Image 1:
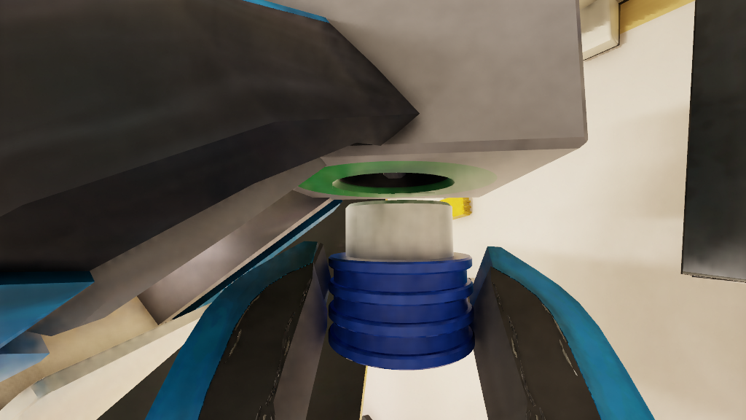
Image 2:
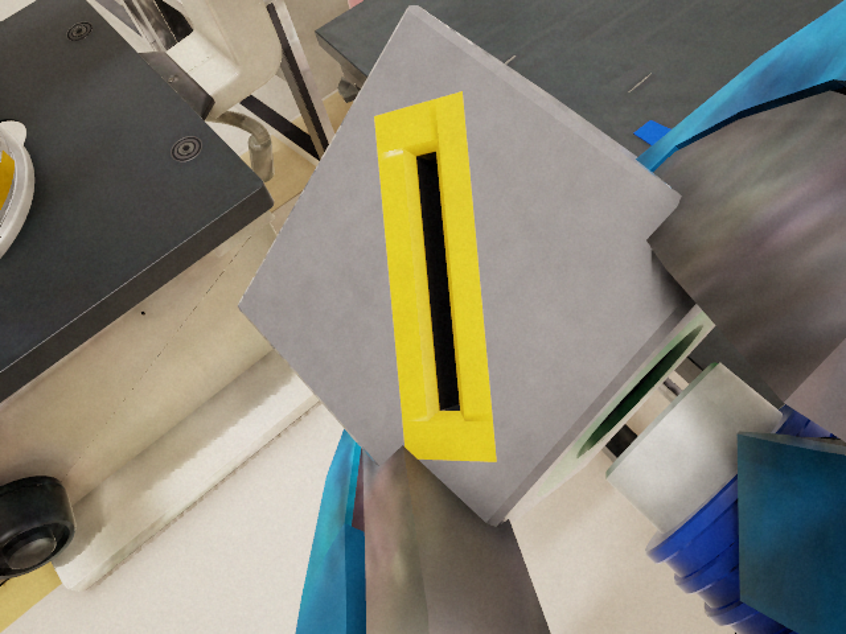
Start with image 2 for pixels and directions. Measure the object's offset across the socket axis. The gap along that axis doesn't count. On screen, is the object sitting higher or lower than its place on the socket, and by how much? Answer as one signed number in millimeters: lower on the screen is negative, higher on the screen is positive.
-1.4 mm

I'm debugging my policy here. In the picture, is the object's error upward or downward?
Downward

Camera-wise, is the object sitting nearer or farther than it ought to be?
farther

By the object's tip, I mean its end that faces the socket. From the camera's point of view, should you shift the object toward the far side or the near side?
The near side

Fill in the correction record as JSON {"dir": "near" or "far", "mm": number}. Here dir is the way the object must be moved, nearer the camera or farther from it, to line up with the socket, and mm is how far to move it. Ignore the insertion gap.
{"dir": "near", "mm": 2.1}
